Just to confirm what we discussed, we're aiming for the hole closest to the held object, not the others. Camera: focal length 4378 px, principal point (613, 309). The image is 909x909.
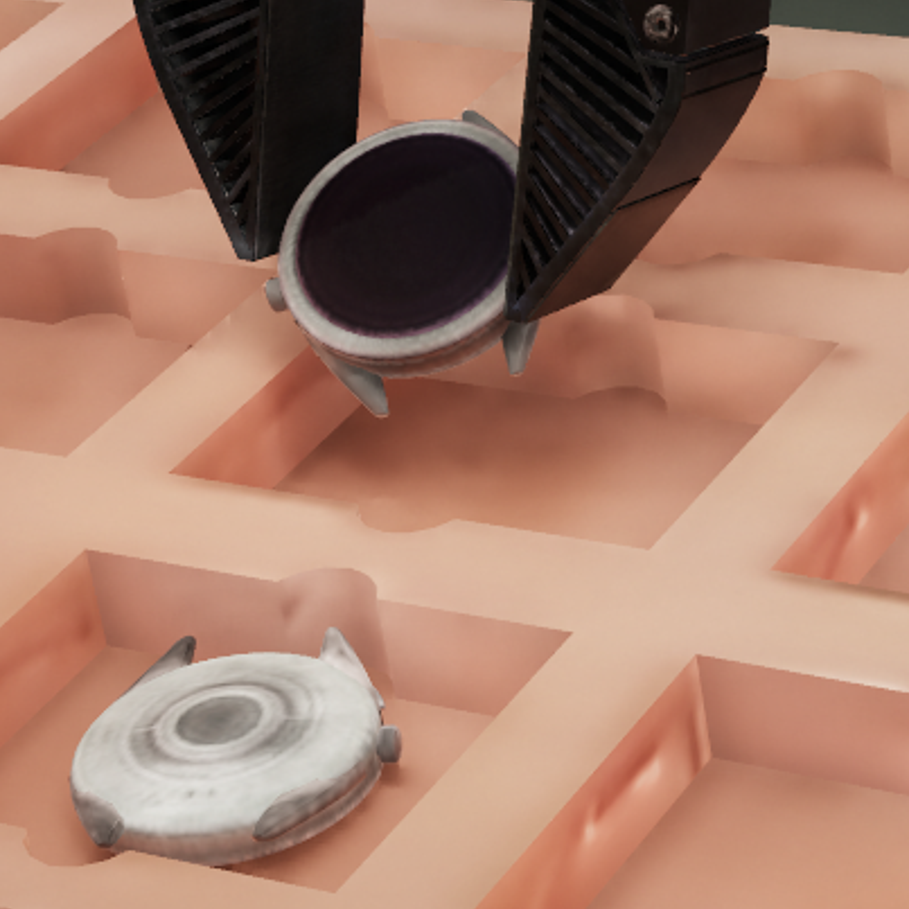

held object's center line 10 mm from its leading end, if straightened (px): (420, 209)
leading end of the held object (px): (431, 269)
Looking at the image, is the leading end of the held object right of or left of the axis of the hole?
left
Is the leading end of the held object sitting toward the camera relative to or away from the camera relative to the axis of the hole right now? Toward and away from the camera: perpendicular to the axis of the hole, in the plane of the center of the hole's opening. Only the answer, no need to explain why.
away
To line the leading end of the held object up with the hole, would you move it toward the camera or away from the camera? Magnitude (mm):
toward, 24.5 mm
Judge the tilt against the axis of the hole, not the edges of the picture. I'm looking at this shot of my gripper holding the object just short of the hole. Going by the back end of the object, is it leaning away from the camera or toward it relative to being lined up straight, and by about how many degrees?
Toward the camera, 29°
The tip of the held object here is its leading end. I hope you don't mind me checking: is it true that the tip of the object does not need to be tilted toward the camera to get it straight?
No
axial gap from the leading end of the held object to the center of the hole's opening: 12.7 mm
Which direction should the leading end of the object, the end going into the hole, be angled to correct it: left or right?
left
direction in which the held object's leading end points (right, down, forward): [0.28, 0.52, 0.81]
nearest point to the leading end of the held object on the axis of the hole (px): (492, 333)
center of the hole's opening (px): (505, 411)
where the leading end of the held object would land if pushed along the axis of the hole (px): (444, 344)
